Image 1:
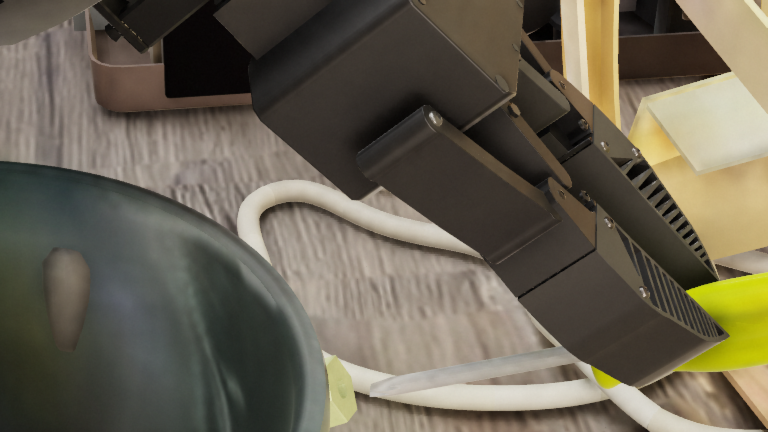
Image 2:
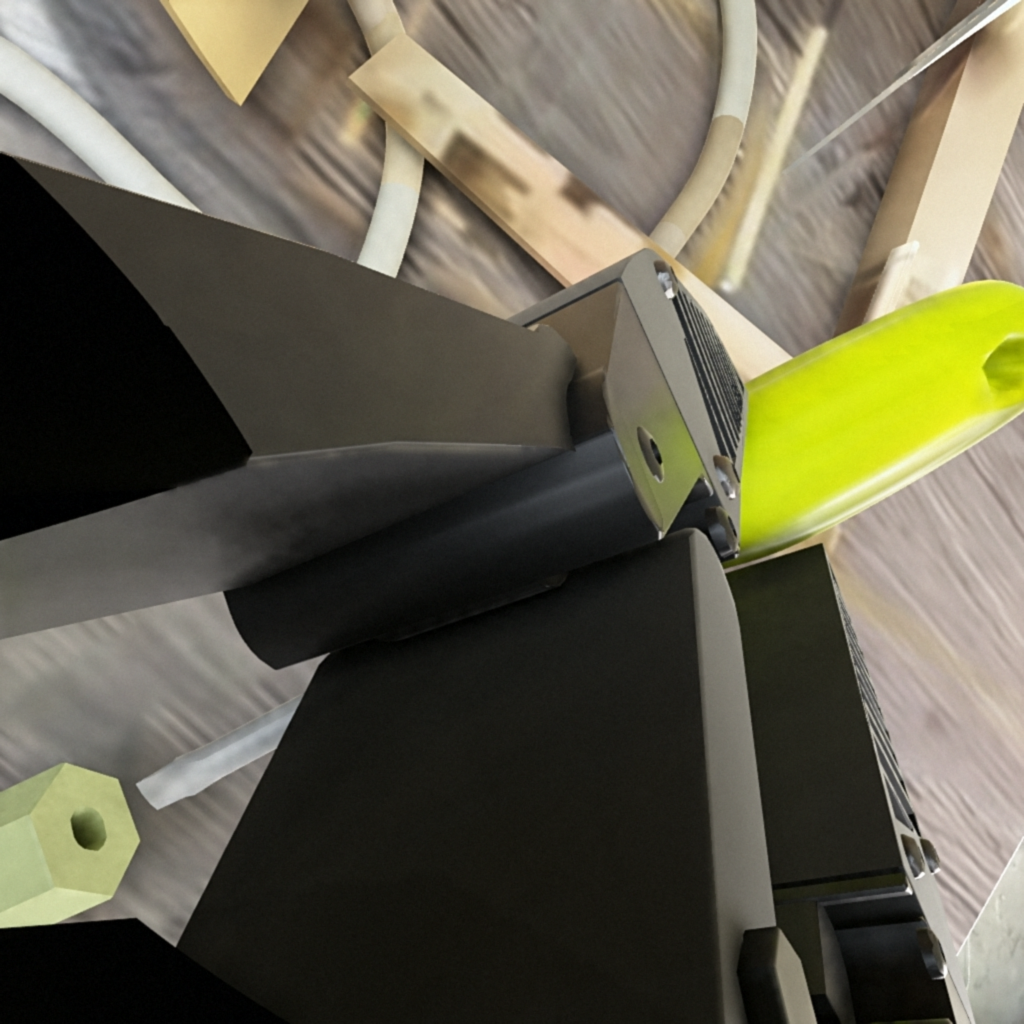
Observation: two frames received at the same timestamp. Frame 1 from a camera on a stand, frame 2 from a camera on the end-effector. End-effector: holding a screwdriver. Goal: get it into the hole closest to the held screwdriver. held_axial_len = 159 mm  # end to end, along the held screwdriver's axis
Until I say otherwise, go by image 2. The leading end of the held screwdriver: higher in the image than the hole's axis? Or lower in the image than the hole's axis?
Higher

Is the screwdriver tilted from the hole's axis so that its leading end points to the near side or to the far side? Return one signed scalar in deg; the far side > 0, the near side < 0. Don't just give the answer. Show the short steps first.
Leading end at (146, 797)
50 mm back along its center line: (426, 649)
If it were straight, that would be at (424, 668)
The difference has a component of 12.0 px to the far side
At about 1.97 px/mm, that's 12.0 / 1.97 = 6.1 mm
Its rear end leans asin(6.1 / 50) = 7° that way, so its leading end points to the near side
So: -7

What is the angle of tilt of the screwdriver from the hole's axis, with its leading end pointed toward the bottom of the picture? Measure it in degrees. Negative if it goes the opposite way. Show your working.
Leading end at (146, 797)
50 mm back along its center line: (426, 649)
If it were straight, that would be at (424, 668)
The difference has a component of 18.1 px toward the top of the picture
At about 6.53 px/mm, that's 18.1 / 6.53 = 2.8 mm
Its rear end leans asin(2.8 / 50) = 3° that way, so its leading end points toward the bottom of the picture
So: 3
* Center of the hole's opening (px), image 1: (341, 388)
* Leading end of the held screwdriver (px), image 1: (370, 390)
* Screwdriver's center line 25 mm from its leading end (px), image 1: (447, 376)
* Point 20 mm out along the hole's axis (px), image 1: (399, 371)
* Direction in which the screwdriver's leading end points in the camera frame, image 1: [-0.95, 0.20, 0.25]
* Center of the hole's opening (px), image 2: (89, 828)
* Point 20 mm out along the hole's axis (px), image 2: (197, 778)
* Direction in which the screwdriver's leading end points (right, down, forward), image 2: [-0.88, 0.47, -0.01]
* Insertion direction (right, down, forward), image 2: [-0.89, 0.43, 0.12]
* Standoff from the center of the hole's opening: 8.3 mm
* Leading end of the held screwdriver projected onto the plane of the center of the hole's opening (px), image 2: (102, 817)
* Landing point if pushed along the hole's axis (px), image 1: (346, 397)

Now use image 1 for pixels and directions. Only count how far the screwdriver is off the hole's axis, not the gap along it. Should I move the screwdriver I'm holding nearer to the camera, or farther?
I should move it nearer.

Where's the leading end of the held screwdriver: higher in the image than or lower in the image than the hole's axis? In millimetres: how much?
3.2 mm lower

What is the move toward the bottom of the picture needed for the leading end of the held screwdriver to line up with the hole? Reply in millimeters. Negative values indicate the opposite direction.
-3.2

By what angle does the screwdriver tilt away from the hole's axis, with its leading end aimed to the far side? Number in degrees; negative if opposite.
-5
